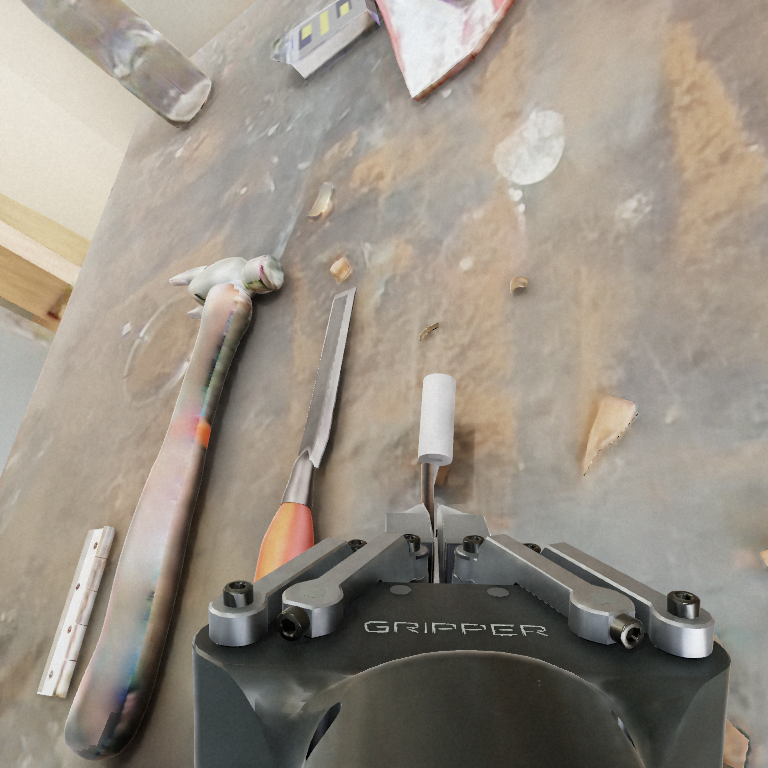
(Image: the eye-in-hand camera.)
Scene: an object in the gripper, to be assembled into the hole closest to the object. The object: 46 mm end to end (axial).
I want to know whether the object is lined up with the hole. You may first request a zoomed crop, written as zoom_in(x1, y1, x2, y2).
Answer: zoom_in(380, 420, 480, 520)
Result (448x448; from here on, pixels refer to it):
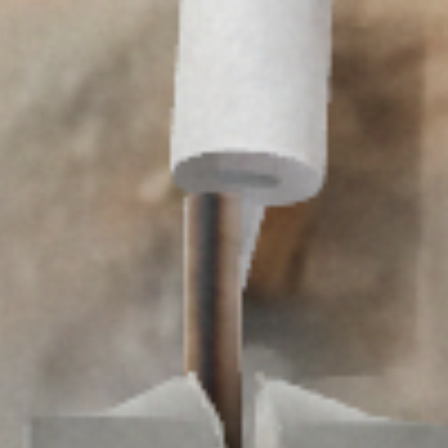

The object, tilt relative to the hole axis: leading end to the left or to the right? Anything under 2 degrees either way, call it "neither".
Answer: Left

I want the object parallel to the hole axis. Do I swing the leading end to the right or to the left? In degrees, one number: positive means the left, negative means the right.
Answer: -4

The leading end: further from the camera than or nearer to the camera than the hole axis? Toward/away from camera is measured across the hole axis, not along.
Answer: Nearer

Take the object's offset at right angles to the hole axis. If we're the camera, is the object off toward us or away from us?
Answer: toward us
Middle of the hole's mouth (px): (246, 179)
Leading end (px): (212, 196)
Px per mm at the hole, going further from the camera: 4.6
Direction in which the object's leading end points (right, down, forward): [0.02, -0.88, 0.48]
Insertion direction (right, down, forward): [0.09, -0.88, 0.47]
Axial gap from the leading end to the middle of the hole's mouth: 4 mm
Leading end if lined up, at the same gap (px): (244, 219)
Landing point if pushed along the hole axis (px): (215, 154)
